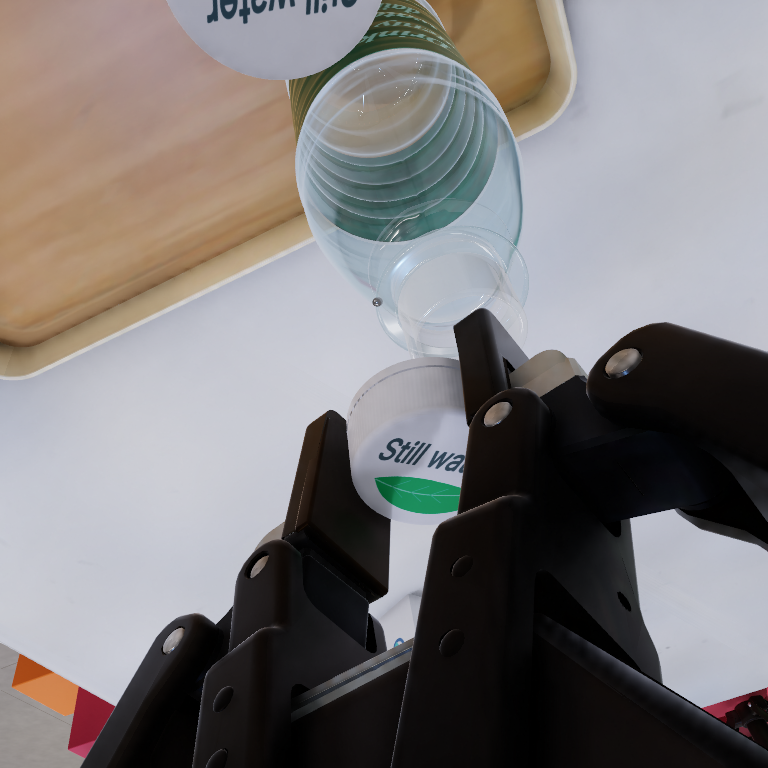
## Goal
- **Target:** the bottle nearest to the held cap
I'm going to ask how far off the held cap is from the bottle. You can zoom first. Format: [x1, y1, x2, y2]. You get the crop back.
[230, 200, 580, 550]
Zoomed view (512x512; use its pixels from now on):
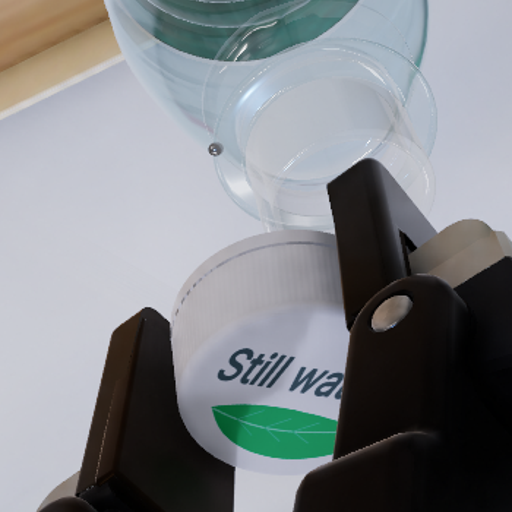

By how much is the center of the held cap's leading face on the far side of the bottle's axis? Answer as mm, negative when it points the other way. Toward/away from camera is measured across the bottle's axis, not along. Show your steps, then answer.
Leading end at [286, 321], bottle at [349, 205]
Gap along the axis ≈ 9.6 mm
Pushed straight on, it lands at [274, 275]
Its miss has a component of 43.8 px further from the camera
Scale that way ≈ 5.1 px/mm
Offset = 43.8 / 5.1 = 8.6 mm
Answer: 8.6

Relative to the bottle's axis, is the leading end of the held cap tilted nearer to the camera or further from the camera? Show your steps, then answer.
Leading end at [286, 321]
10 mm back along its center line: [294, 370]
If it were straight, that would be at [300, 373]
The difference has a component of 3.9 px nearer to the camera
At about 4.94 px/mm, that's 3.9 / 4.94 = 0.8 mm
Its back end leans asin(0.8 / 10) = 5° that way, so its leading end points further from the camera
Answer: Further

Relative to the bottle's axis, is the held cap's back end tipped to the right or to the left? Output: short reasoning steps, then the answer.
Leading end at [286, 321]
10 mm back along its center line: [294, 370]
If it were straight, that would be at [300, 373]
The difference has a component of 4.3 px to the left
At about 7.45 px/mm, that's 4.3 / 7.45 = 0.6 mm
Its back end leans asin(0.6 / 10) = 3° that way, so its leading end points to the right
Answer: Left
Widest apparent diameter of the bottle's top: 182 px
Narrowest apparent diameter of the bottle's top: 136 px
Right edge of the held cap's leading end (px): [399, 290]
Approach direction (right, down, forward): [-0.14, -0.66, 0.74]
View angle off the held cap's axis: 42 deg
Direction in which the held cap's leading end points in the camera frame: [-0.07, -0.62, 0.78]
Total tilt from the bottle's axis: 6 deg
